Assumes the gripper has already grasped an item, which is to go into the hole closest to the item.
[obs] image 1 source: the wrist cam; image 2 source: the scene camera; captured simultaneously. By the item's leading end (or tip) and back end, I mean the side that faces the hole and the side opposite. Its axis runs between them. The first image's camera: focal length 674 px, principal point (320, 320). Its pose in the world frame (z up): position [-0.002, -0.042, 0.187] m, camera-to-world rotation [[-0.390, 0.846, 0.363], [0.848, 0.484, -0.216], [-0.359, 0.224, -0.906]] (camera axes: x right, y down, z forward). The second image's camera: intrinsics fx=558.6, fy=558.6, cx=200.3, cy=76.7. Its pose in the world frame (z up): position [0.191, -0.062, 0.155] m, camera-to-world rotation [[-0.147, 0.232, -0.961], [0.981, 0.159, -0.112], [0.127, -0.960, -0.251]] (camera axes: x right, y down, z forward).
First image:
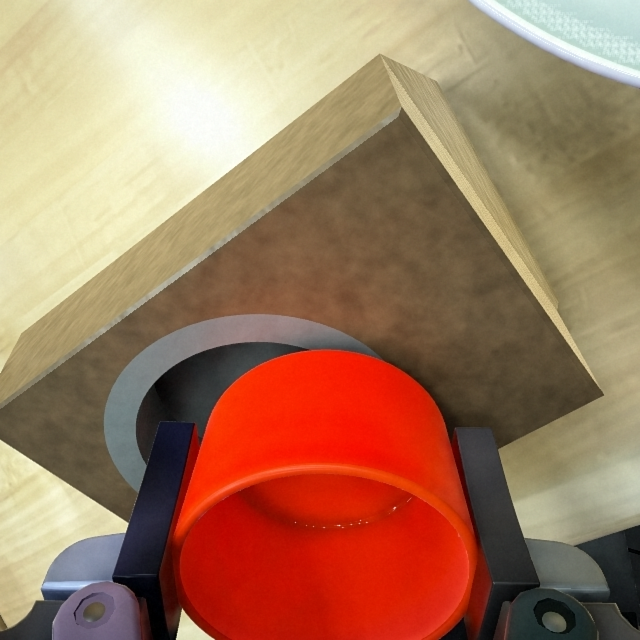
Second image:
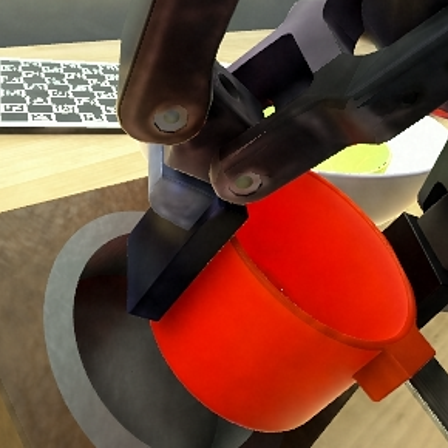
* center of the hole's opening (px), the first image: (260, 438)
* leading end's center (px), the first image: (325, 441)
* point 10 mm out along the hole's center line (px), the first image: (258, 473)
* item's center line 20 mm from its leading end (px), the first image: (324, 513)
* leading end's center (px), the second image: (233, 327)
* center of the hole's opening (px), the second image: (177, 330)
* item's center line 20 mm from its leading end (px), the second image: (278, 278)
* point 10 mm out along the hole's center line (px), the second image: (201, 308)
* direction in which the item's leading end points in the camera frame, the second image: [-0.50, 0.76, 0.41]
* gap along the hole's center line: 3.6 mm
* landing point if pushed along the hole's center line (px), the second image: (224, 334)
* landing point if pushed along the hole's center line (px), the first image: (325, 429)
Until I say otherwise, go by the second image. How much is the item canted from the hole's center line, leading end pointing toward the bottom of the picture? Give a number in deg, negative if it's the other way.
5
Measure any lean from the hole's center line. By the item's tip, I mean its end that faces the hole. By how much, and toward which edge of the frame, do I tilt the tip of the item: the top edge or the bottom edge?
5° toward the top edge
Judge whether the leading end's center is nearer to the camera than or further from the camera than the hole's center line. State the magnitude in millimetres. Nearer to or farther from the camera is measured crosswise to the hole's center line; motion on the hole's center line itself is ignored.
12.0 mm further
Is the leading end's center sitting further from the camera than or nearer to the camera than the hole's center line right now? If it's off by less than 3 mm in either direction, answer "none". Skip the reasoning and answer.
further
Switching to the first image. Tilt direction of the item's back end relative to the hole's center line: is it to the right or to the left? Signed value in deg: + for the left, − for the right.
3
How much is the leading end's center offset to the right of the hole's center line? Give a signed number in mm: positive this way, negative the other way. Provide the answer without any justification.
14.2
